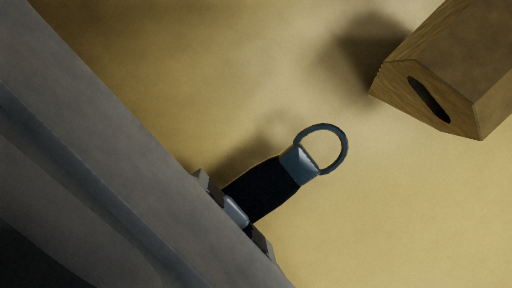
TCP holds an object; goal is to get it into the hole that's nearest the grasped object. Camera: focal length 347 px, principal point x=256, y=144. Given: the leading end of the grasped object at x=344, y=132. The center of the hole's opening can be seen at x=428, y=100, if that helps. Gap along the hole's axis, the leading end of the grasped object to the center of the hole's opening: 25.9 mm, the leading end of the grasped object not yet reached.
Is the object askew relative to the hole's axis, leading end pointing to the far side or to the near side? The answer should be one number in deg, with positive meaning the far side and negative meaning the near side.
-8

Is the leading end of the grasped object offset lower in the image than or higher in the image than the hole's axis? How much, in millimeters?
12.5 mm higher

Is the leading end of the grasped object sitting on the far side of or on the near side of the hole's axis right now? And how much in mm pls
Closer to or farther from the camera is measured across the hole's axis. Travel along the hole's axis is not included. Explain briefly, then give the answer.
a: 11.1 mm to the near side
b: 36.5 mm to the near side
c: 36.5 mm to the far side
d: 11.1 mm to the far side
Leading end at x=344, y=132, hole at x=428, y=100
Gap along the axis ≈ 25.9 mm
Pushed straight in, it lands at x=394, y=84
Its miss has a component of 11.0 px to the far side
Scale that way ≈ 0.99 px/mm
Offset = 11.0 / 0.99 = 11.1 mm
Answer: d

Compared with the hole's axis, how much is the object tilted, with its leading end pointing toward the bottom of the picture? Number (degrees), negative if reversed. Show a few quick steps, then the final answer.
Leading end at x=344, y=132
50 mm back along its center line: x=242, y=202
If it were straight, that would be at x=251, y=223
The difference has a component of 22.5 px toward the top of the picture
At about 2.49 px/mm, that's 22.5 / 2.49 = 9.0 mm
Its rear end leans asin(9.0 / 50) = 10° that way, so its leading end points toward the bottom of the picture
Answer: 10

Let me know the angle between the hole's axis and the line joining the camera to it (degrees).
70

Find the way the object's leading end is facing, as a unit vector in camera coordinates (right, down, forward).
[0.79, -0.57, -0.23]

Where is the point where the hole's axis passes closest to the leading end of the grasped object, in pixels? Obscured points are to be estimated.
x=373, y=153
